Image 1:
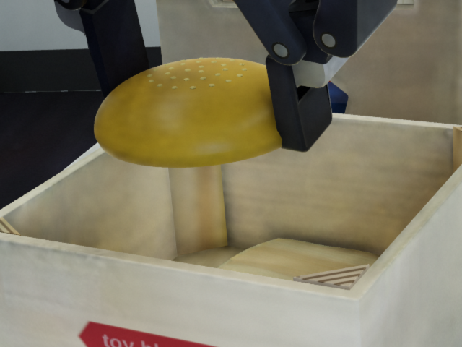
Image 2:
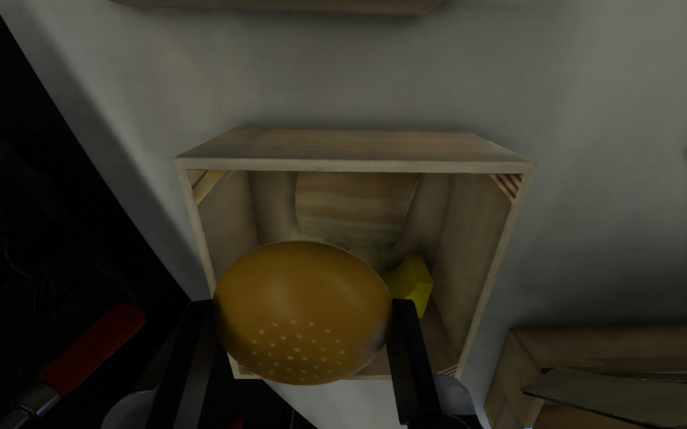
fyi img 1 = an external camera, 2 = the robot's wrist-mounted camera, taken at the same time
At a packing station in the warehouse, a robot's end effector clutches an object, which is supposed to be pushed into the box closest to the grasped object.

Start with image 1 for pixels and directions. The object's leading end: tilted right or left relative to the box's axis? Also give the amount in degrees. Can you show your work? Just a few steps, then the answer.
Leading end at [202, 131]
20 mm back along its center line: [197, 73]
If it were straight, that would be at [197, 73]
The difference has a component of 0.3 px left
At about 3.06 px/mm, that's 0.3 / 3.06 = 0.1 mm
Its back end leans asin(0.1 / 20) = 0° that way
=> 0°

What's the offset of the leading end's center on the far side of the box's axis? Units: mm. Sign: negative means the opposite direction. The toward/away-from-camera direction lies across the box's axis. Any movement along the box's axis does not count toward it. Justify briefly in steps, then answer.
Image 1: leading end at [202, 131], box at [249, 178]
Image 2: leading end at [305, 307], box at [350, 296]
Let g be the gap along the axis, d the offset away from image 1's camera, and s the offset to the right in image 1
s ≈ -13.9 mm
In image 1 it looks 16.8 mm out along the axis: 0.93 g + 0.38 d + 0.01 s = 16.8
In image 2 it looks 4.0 mm out along the axis: 0.7 g - 0.63 d - 0.33 s = 4.0
Solving: g = 12.3 mm, d = 14.6 mm
=> 14.6

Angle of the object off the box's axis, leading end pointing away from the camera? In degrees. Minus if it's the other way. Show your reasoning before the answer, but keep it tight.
If it were straight, the object would be seen about 70° from end-on
It's seen about 70° from end-on
Its back end leans 70 - 70 = 0°
=> 0

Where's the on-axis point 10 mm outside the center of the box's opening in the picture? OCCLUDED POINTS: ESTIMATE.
[247, 149]

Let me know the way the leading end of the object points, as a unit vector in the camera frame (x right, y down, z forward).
[0.09, 0.92, 0.37]

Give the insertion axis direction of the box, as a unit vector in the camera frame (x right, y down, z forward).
[0.08, 0.92, 0.37]

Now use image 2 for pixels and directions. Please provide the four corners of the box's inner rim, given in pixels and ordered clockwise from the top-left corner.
[185, 168], [523, 173], [454, 376], [240, 375]

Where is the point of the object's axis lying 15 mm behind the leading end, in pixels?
[300, 338]

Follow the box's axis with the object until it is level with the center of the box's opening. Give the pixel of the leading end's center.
[308, 286]

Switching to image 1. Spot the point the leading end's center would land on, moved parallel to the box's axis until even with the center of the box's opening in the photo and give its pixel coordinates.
[206, 165]
